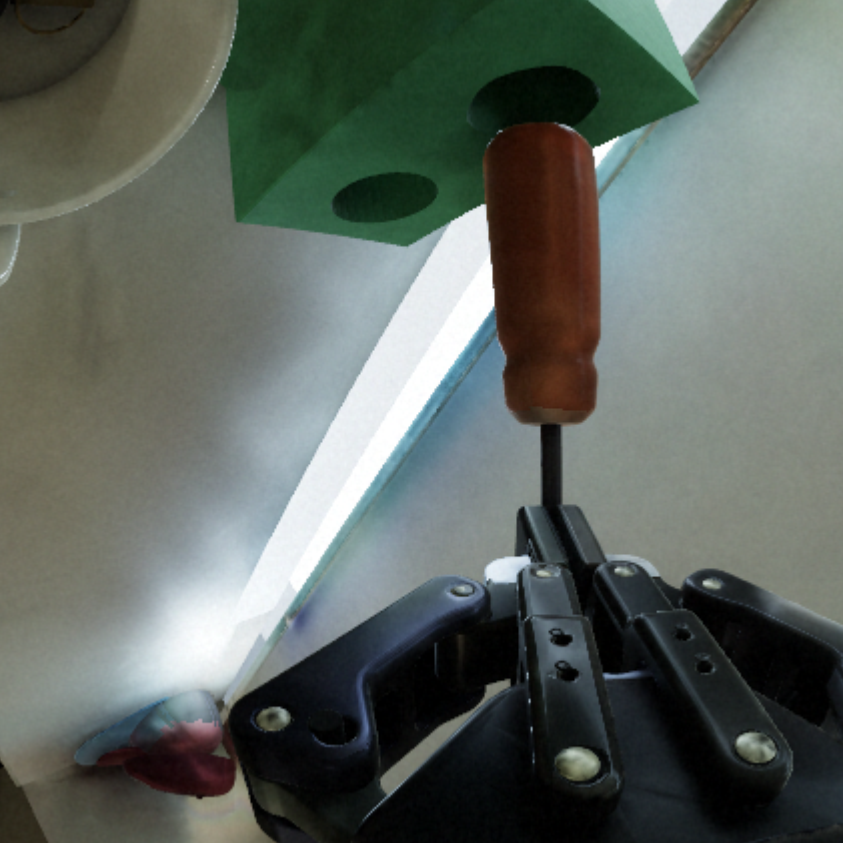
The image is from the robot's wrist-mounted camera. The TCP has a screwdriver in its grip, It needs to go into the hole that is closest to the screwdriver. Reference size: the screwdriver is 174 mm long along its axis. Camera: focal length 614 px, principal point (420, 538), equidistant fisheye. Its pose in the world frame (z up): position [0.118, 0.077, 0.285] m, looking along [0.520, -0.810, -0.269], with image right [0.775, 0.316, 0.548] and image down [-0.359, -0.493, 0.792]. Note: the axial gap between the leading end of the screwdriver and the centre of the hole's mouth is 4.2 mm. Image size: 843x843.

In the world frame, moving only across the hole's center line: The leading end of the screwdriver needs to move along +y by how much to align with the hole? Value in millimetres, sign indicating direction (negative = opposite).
11
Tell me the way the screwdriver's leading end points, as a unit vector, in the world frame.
[0.29, 0.57, -0.77]
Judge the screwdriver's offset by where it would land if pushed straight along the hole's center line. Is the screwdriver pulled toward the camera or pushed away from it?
pushed
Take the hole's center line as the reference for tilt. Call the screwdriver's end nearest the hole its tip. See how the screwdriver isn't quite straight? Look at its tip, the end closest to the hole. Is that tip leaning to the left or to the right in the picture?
Right
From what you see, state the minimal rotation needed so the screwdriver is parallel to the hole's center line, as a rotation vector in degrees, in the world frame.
[-6, 6, 2]
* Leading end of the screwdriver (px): (537, 145)
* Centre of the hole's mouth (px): (533, 105)
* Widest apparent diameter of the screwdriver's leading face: 102 px
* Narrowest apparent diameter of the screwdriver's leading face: 47 px
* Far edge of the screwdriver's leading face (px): (544, 167)
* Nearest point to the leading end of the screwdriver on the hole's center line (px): (537, 117)
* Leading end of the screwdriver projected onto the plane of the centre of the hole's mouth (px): (534, 134)
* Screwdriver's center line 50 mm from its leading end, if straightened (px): (575, 294)
